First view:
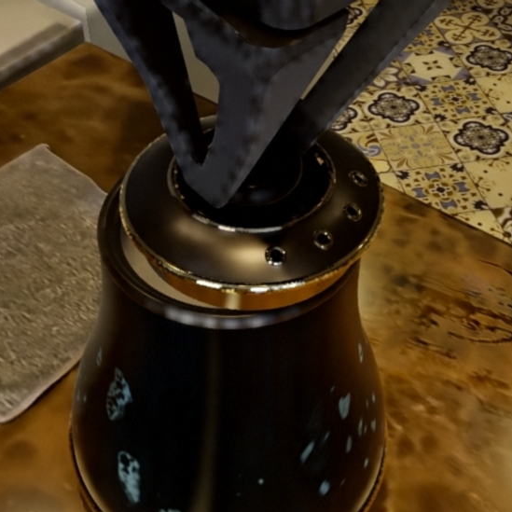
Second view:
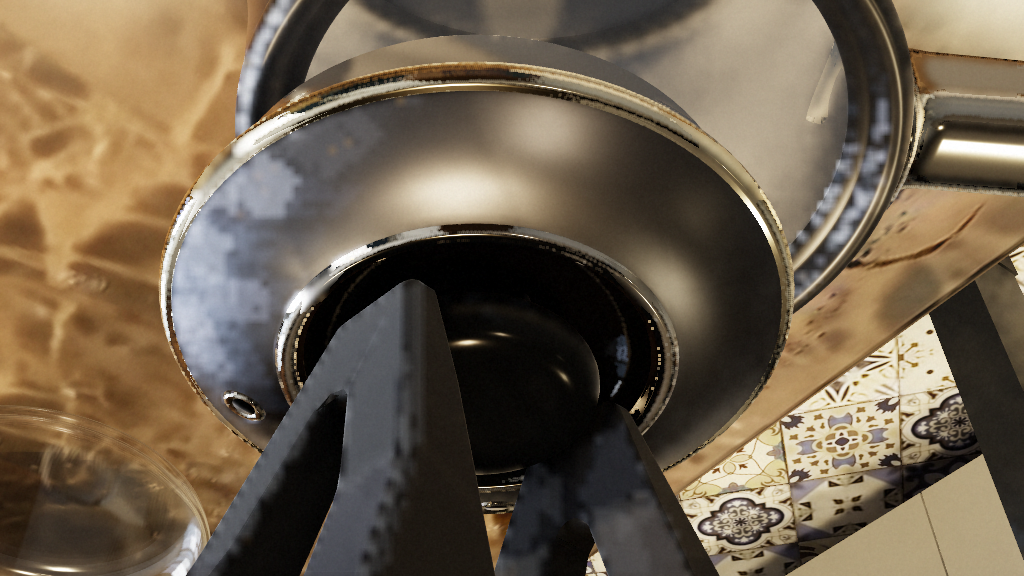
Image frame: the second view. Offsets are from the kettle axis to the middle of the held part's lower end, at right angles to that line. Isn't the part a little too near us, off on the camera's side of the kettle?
No

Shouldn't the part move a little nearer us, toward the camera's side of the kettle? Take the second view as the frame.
Yes

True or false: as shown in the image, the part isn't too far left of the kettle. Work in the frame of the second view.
False

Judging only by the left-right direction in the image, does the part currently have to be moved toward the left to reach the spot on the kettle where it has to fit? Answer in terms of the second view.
No

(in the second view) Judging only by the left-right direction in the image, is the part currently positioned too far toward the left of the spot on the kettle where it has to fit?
Yes
